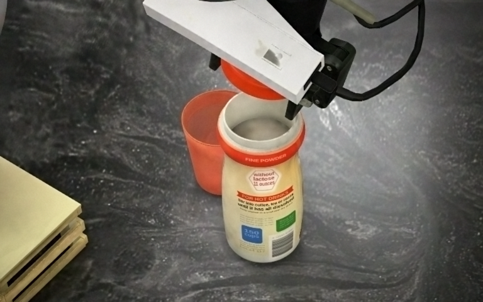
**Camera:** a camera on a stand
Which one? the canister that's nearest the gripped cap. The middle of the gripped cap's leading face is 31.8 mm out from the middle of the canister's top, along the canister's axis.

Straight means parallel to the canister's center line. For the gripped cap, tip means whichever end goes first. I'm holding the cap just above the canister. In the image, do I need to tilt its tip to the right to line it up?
Yes

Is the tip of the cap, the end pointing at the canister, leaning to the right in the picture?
No

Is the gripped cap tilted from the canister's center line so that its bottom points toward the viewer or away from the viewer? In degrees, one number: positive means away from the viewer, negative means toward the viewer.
0

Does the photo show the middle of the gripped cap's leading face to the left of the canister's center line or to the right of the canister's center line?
right

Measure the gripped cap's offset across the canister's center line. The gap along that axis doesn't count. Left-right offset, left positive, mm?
-3.7 mm

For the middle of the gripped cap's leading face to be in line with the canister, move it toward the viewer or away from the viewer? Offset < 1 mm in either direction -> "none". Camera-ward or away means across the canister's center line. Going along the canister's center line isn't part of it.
toward

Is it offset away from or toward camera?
Away
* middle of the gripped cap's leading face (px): (263,68)
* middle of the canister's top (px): (260,114)
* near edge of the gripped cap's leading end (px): (264,100)
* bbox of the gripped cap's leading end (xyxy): [220, 37, 305, 100]
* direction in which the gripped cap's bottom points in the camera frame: [-0.24, 0.65, 0.72]
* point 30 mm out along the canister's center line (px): (259,89)
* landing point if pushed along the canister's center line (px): (264,94)
